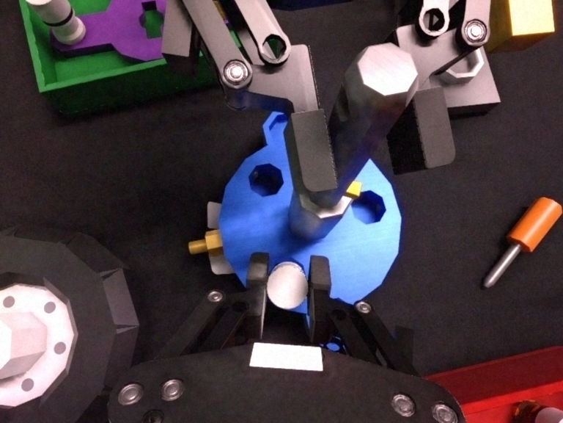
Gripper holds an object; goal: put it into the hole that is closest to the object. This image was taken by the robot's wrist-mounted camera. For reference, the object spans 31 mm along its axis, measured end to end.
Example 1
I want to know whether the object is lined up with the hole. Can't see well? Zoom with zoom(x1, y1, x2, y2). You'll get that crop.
zoom(240, 220, 340, 320)
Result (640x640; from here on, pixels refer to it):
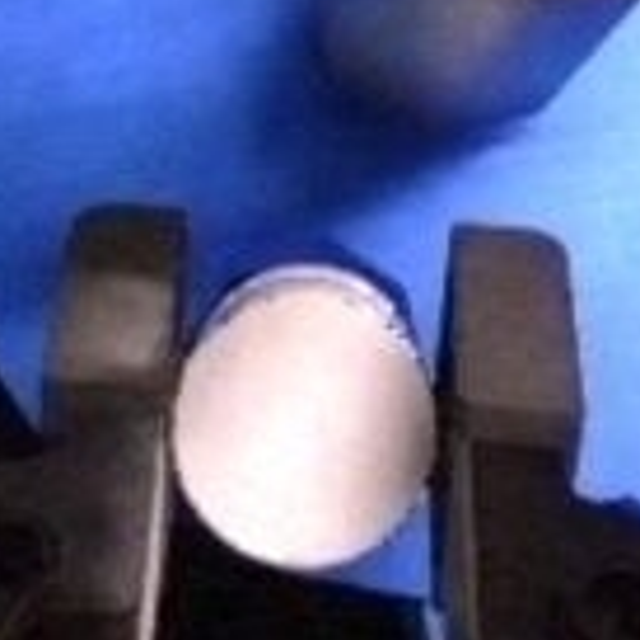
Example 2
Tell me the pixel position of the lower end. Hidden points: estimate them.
(305, 377)
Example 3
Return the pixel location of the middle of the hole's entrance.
(305, 357)
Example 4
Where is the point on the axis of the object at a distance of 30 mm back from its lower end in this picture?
(304, 428)
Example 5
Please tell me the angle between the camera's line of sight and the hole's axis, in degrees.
4.8°
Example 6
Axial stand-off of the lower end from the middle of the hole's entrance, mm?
Hard to tell from nearly end-on: about 0 to 7 mm. A look from the side would help.
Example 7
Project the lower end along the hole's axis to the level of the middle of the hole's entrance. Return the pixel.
(303, 379)
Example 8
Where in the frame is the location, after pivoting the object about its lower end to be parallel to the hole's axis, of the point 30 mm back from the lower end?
(327, 351)
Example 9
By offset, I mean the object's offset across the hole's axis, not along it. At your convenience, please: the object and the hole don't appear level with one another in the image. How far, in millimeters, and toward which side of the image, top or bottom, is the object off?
Toward the bottom, 1.8 mm
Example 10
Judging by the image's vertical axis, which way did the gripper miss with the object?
Down
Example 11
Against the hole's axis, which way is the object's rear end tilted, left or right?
Left
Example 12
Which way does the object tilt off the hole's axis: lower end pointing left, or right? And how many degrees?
Right, 3.0°
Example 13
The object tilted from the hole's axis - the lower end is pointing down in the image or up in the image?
Up
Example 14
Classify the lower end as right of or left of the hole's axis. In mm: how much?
Left, 0.2 mm
